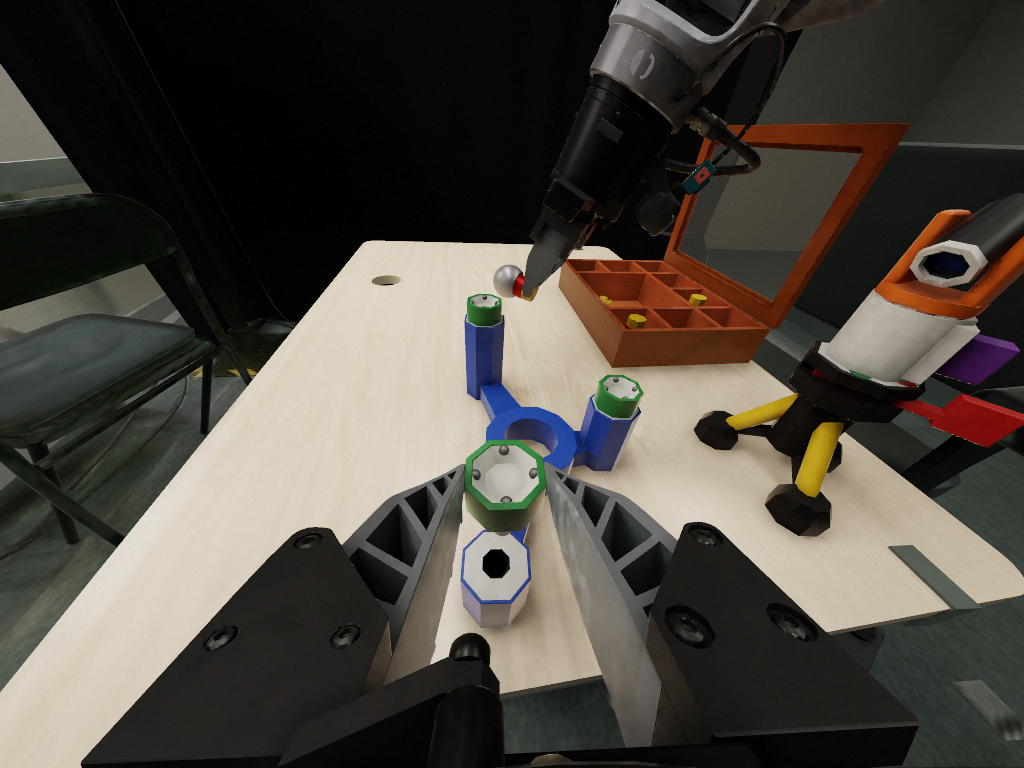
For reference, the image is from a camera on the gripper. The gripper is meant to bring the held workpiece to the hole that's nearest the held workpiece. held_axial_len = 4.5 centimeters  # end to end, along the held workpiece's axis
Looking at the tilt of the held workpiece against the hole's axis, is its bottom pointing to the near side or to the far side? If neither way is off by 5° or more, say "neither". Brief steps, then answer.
If it were straight, the held workpiece would be seen about 27° from end-on
It's seen about 24° from end-on
Its upper end leans 27 - 24 = 3° to the near side, so its bottom points to the far side
So: neither
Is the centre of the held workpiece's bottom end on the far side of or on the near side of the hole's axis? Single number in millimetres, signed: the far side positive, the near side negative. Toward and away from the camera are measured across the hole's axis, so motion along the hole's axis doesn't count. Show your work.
Bottom at [502, 525], hole at [496, 563]
Gap along the axis ≈ 32.7 mm
Pushed straight in, it lands at [499, 556]
Its miss has a component of 7.6 px to the far side
Scale that way ≈ 2.01 px/mm
Offset = 7.6 / 2.01 = 3.8 mm
So: +3.8
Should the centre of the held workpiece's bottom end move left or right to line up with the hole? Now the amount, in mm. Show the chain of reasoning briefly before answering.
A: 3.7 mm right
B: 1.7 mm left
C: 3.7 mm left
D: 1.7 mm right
Bottom at [502, 525], hole at [496, 563]
Gap along the axis ≈ 32.7 mm
Pushed straight in, it lands at [499, 556]
Its miss has a component of 3.2 px right
Scale that way ≈ 1.89 px/mm
Offset = 3.2 / 1.89 = 1.7 mm
So: B
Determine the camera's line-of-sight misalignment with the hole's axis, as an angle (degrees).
21°
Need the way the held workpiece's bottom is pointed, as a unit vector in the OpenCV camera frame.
[-0.04, 0.75, 0.66]
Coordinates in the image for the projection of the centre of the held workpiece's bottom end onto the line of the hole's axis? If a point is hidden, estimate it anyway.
[498, 533]
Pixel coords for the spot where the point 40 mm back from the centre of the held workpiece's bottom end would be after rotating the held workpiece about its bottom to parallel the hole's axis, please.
[506, 475]
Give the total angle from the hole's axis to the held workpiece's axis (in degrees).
3°
